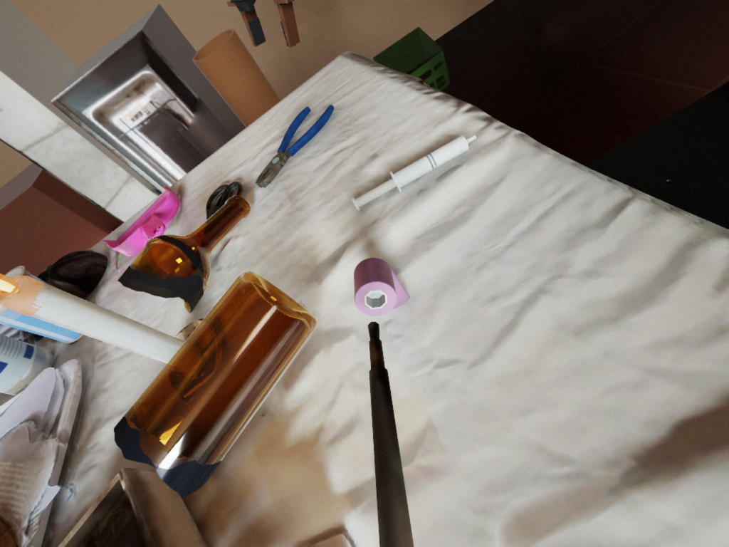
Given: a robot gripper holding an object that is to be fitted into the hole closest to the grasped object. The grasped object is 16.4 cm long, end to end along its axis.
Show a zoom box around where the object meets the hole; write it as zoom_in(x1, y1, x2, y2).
zoom_in(310, 260, 430, 380)
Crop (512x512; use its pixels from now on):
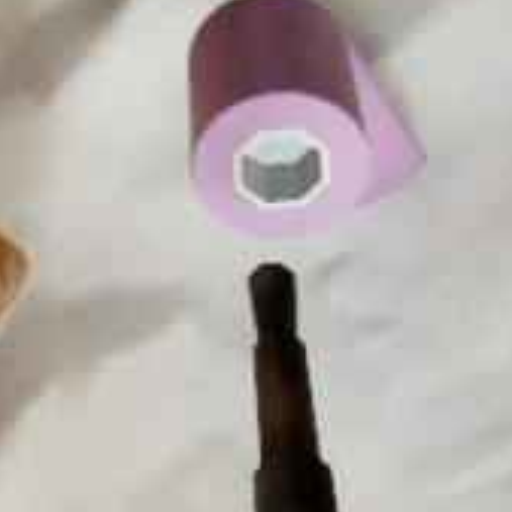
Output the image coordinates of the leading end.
[271, 281]
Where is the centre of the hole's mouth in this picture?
[281, 169]
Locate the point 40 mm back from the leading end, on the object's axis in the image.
[289, 446]
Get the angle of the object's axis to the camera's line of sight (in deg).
27°
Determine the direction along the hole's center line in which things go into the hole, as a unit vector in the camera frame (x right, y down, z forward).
[-0.04, -0.52, 0.85]
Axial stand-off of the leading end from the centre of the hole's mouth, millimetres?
25.4 mm
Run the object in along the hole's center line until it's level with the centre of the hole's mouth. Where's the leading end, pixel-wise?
[260, 171]
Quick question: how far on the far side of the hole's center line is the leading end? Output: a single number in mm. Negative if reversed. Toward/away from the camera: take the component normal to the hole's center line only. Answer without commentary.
0.0
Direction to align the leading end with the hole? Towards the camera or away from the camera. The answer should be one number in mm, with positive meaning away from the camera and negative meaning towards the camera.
0.0
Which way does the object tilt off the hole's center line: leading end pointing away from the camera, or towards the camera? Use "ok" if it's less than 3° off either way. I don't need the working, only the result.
Away
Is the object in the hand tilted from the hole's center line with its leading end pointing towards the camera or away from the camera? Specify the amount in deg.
Away, 13°
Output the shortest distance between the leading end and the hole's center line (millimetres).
3.2 mm
